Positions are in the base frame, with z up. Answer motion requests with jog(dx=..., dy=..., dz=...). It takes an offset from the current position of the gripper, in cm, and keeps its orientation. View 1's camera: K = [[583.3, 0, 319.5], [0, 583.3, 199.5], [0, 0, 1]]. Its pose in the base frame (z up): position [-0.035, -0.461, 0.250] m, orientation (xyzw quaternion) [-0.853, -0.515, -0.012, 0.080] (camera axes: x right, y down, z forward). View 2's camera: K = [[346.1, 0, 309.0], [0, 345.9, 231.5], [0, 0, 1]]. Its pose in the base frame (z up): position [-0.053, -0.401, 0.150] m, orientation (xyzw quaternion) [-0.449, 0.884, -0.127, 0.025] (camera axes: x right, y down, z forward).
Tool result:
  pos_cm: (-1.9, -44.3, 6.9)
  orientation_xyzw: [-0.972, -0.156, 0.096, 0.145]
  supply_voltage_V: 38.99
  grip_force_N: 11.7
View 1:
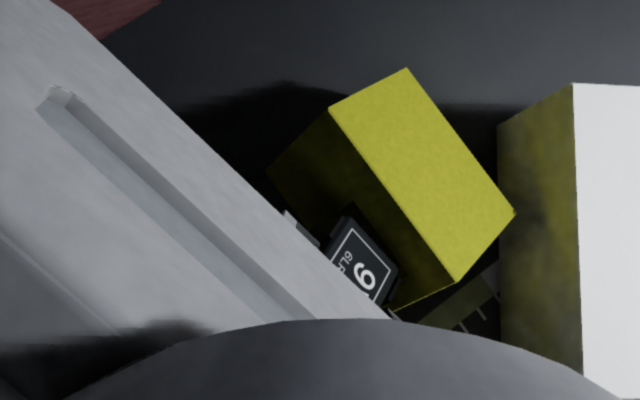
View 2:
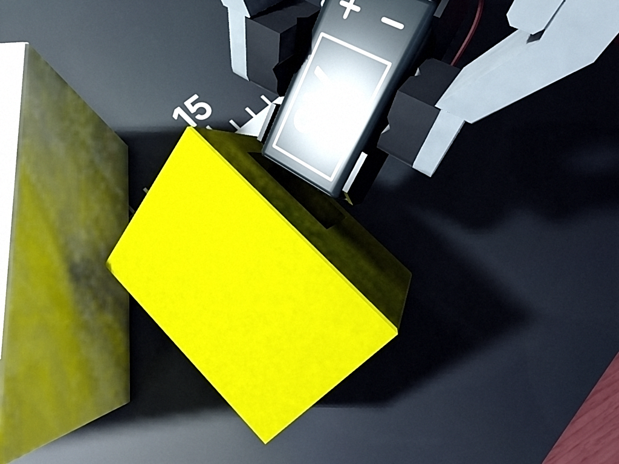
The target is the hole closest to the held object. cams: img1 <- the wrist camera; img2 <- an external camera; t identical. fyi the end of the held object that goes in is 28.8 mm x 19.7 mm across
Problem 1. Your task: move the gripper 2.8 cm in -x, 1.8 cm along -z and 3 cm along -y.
jog(dx=-2.8, dy=-3.0, dz=-1.8)
